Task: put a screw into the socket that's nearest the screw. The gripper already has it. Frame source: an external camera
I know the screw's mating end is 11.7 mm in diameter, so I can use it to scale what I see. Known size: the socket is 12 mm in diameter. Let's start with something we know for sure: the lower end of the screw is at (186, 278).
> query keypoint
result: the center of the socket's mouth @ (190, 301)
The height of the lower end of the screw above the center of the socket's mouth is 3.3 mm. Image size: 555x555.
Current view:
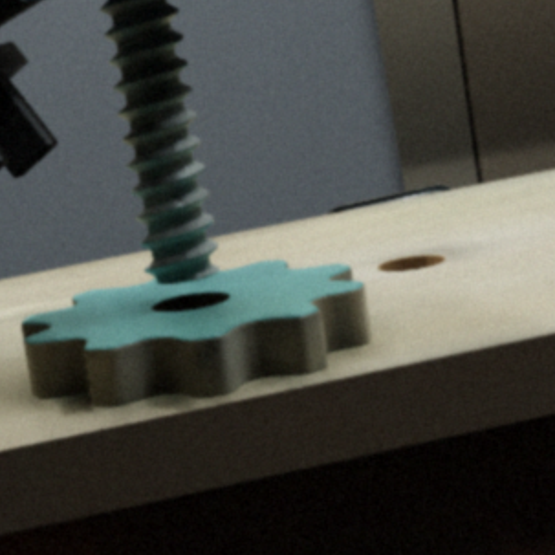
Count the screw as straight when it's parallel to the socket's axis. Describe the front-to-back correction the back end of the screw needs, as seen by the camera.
Leaning toward the camera

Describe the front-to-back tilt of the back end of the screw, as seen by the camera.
Leaning away from the camera

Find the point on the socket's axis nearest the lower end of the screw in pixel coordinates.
(187, 280)

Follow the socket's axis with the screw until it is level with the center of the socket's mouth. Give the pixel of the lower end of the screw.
(189, 299)

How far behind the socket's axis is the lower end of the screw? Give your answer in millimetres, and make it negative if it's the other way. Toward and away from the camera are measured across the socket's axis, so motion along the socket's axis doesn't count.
1.8

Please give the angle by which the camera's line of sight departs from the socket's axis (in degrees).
78.4

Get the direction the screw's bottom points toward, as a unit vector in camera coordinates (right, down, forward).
[0.17, 0.98, 0.09]

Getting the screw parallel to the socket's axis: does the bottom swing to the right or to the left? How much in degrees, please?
0.5° left

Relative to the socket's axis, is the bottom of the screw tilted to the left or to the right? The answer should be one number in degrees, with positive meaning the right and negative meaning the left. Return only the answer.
0.5

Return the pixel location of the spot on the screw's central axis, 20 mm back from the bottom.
(164, 149)

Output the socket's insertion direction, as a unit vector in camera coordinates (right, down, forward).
[0.16, 0.97, 0.17]

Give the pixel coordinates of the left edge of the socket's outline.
(151, 308)

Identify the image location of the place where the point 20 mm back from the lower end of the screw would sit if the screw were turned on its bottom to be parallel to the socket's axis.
(165, 150)
